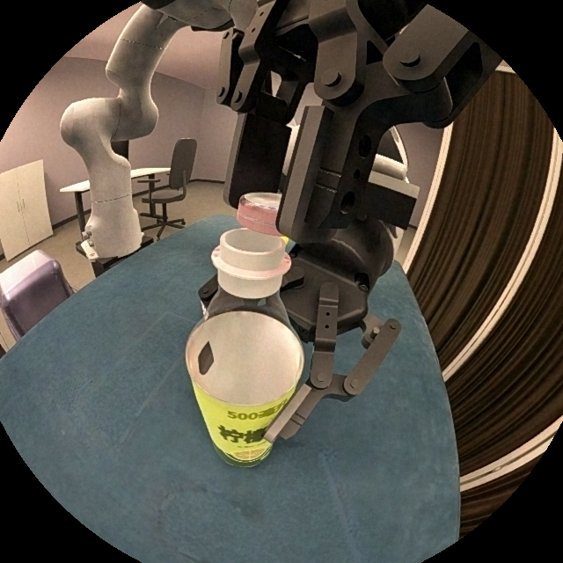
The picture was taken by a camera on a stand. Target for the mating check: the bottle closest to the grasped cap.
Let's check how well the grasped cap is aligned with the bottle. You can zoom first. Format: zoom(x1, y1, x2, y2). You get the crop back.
zoom(210, 140, 410, 340)
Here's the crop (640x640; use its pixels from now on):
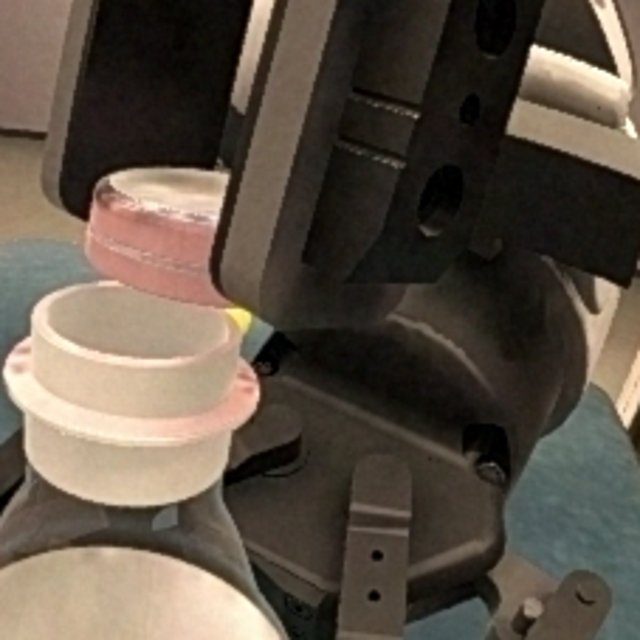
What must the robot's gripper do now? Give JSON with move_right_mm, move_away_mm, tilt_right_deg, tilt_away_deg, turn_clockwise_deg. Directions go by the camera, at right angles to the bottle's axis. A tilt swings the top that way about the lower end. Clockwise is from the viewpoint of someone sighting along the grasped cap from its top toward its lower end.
{"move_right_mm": -7.5, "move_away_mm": -0.8, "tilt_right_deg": -1, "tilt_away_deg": 0, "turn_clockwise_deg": 0}
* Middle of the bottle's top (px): (137, 316)
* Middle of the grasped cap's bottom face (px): (209, 262)
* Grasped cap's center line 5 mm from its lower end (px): (216, 221)
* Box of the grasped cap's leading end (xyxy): [85, 226, 330, 311]
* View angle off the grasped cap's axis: 72 deg
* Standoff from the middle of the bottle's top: 7.4 mm
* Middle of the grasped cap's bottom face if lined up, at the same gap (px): (143, 256)
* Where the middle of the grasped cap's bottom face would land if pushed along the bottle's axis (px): (201, 321)
